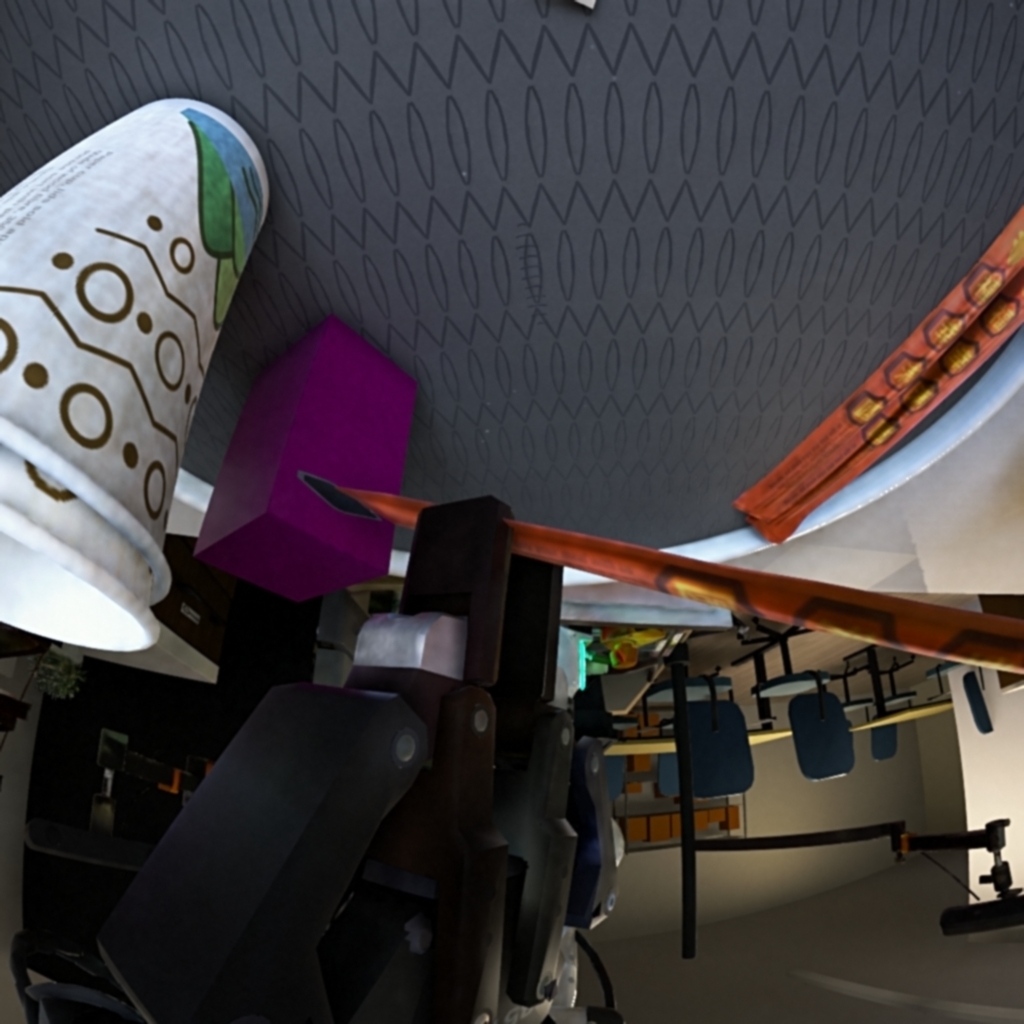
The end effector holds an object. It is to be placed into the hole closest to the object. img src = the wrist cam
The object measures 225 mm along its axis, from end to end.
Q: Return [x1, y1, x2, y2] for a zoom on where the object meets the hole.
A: [270, 230, 700, 660]
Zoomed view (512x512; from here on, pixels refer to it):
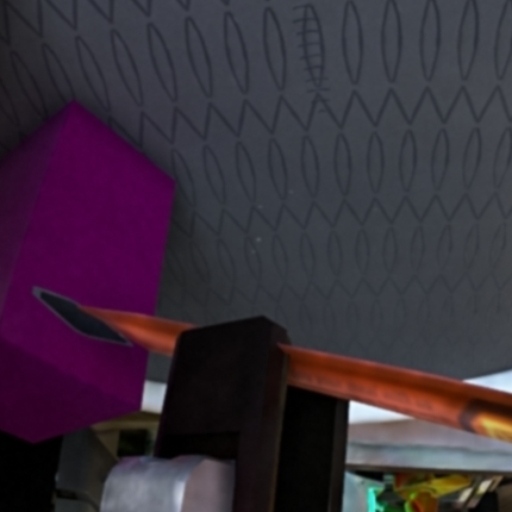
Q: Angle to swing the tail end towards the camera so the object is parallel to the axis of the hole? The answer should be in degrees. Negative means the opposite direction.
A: -14
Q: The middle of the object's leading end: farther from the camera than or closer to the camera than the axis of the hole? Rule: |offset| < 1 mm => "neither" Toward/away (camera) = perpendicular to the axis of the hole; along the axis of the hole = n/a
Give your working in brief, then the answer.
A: Leading end at (113, 328), hole at (85, 321)
Gap along the axis ≈ 4.8 mm
Pushed straight in, it lands at (101, 334)
Its miss has a component of 9.7 px farther from the camera
Scale that way ≈ 2.9 px/mm
Offset = 9.7 / 2.9 = 3.3 mm
Answer: farther
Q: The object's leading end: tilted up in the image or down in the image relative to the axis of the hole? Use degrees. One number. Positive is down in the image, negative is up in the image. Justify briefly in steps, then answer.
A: Leading end at (113, 328)
50 mm back along its center line: (271, 365)
If it were straight, that would be at (278, 255)
The difference has a component of 94.3 px down in the image
At about 5.11 px/mm, that's 94.3 / 5.11 = 18.5 mm
Its tail end leans asin(18.5 / 50) = 22° that way, so its leading end points up in the image
Answer: -22
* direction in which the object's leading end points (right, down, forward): [-0.79, -0.15, 0.60]
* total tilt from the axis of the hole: 26°
